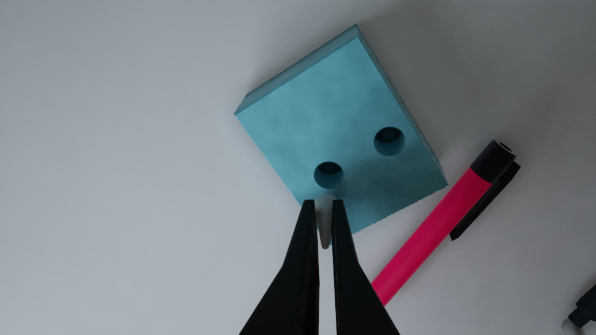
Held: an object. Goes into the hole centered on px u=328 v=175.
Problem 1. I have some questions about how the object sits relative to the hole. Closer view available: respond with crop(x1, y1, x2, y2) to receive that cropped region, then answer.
crop(240, 90, 400, 250)
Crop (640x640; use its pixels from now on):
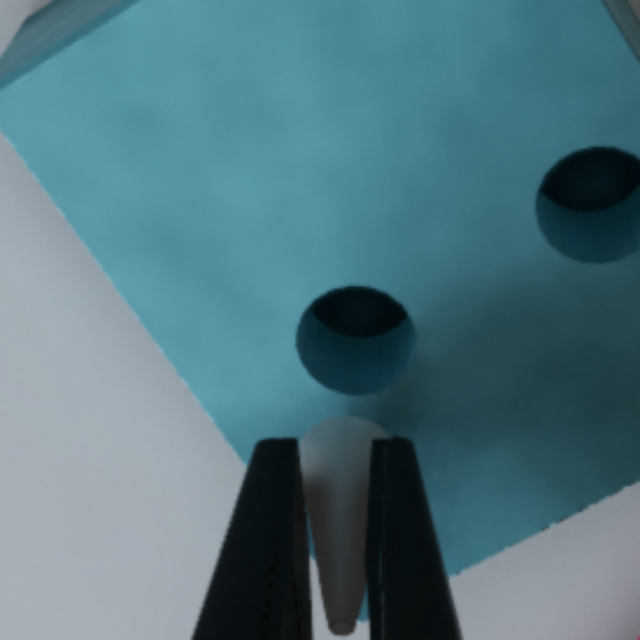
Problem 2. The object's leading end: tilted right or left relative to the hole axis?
left
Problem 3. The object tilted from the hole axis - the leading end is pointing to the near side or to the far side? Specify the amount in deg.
near side, 15°
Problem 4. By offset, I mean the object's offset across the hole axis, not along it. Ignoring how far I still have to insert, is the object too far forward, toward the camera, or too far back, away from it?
It's too far back.
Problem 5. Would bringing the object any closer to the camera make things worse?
No
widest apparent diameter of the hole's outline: 120 px
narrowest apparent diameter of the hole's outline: 108 px
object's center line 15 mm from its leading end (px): (342, 586)
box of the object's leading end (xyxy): [299, 416, 393, 485]
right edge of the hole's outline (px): (416, 346)
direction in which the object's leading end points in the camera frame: [0.07, -0.63, 0.77]
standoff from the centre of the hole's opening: 0.4 cm
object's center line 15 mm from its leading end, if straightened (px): (338, 544)
